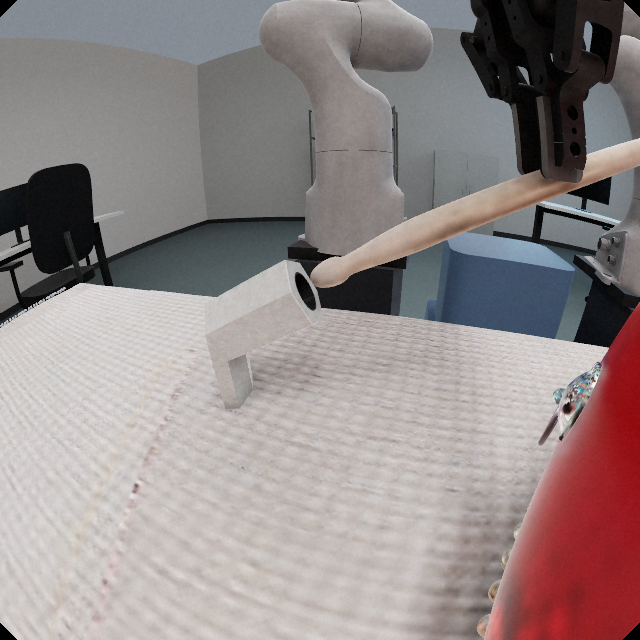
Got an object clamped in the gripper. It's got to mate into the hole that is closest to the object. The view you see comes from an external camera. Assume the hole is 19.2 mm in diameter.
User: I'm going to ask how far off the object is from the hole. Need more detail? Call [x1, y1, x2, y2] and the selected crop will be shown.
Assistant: [260, 230, 410, 380]
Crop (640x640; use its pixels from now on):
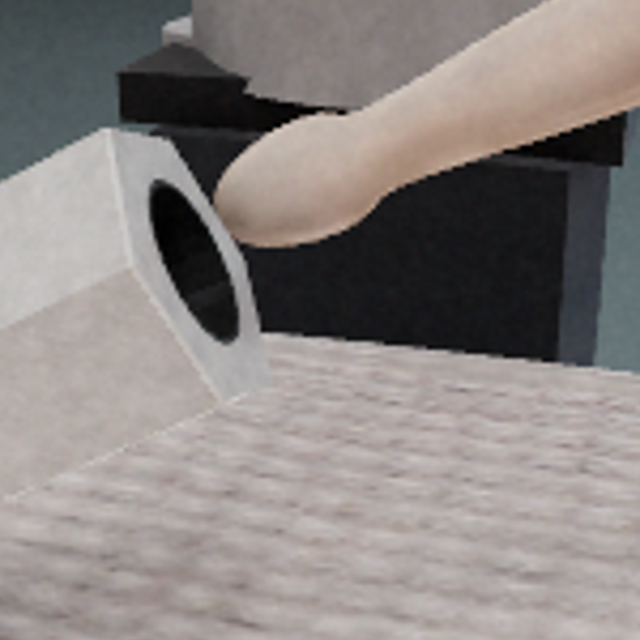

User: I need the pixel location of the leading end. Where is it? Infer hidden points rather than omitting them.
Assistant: [221, 218]

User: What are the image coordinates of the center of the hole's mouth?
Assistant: [195, 261]

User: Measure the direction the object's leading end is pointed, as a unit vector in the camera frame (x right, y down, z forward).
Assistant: [-0.89, 0.37, 0.28]

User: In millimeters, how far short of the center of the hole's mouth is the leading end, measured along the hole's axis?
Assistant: 5.2 mm

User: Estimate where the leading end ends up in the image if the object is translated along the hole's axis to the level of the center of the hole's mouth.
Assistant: [180, 238]

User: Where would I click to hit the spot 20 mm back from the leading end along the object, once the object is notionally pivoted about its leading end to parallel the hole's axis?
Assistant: [384, 141]
